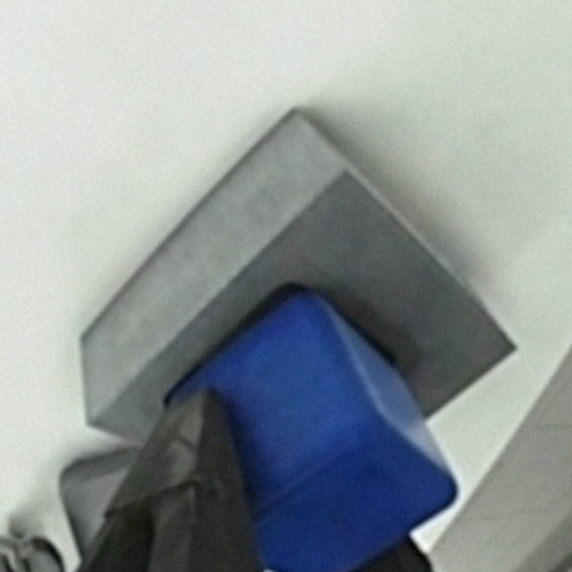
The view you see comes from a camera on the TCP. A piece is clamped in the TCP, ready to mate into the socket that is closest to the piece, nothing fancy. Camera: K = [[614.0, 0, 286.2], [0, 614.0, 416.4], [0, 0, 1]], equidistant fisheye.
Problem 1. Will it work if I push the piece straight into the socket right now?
Not yet. Roll the piece 6 degrees counterclockwise, as seen from its tail end. Then slide it straight in.
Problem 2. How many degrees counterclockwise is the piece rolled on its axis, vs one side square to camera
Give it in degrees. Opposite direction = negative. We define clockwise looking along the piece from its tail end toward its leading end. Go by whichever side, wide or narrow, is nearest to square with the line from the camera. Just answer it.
23
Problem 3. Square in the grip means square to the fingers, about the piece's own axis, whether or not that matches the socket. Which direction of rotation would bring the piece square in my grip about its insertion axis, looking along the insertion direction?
Counterclockwise
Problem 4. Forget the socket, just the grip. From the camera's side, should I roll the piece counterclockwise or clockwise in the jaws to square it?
counterclockwise
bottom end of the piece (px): [284, 382]
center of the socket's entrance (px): [284, 380]
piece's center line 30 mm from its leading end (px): [326, 489]
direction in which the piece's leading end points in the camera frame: [-0.27, -0.73, 0.63]
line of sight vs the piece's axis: 48 degrees
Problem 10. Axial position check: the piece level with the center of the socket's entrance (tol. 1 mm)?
yes
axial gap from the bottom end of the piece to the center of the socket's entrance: 0.7 mm
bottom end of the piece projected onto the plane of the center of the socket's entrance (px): [284, 380]
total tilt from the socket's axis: 1 degree
